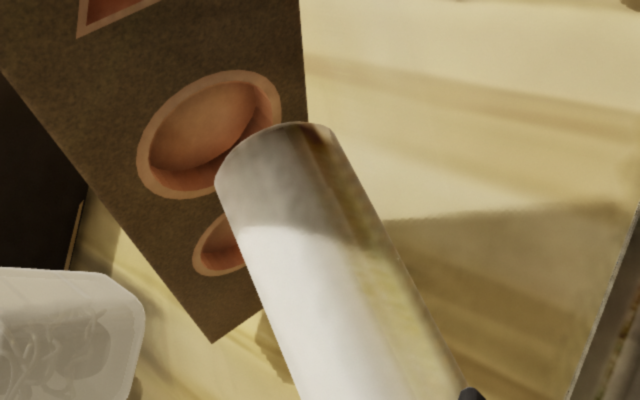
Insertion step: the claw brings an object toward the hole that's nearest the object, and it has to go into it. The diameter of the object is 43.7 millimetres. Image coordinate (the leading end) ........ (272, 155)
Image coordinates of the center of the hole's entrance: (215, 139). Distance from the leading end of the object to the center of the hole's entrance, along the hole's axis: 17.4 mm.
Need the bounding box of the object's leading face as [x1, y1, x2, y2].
[217, 118, 323, 186]
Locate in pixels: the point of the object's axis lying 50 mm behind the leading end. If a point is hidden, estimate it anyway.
(334, 287)
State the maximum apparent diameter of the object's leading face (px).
115 px
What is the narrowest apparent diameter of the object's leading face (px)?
54 px
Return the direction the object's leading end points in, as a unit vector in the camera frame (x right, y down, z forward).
[-0.41, -0.84, 0.35]
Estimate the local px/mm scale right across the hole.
2.9
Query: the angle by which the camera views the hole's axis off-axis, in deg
51°
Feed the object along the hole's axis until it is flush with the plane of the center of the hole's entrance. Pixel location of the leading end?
(245, 124)
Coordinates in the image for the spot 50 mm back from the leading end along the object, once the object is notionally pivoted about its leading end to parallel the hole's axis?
(366, 261)
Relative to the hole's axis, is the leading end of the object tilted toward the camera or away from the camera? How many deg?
toward, 5°
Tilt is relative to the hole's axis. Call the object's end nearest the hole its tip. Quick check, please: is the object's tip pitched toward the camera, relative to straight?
Yes
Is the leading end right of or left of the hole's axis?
right
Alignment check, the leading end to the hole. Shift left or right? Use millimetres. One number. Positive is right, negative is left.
-11.6
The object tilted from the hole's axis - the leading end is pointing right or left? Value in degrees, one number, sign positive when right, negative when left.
+14
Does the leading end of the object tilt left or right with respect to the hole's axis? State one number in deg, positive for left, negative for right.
-14
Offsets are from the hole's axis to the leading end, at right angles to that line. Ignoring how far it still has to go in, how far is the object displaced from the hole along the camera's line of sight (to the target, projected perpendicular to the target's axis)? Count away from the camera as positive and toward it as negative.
+4.0 mm
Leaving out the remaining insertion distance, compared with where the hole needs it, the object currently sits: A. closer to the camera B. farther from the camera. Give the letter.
B
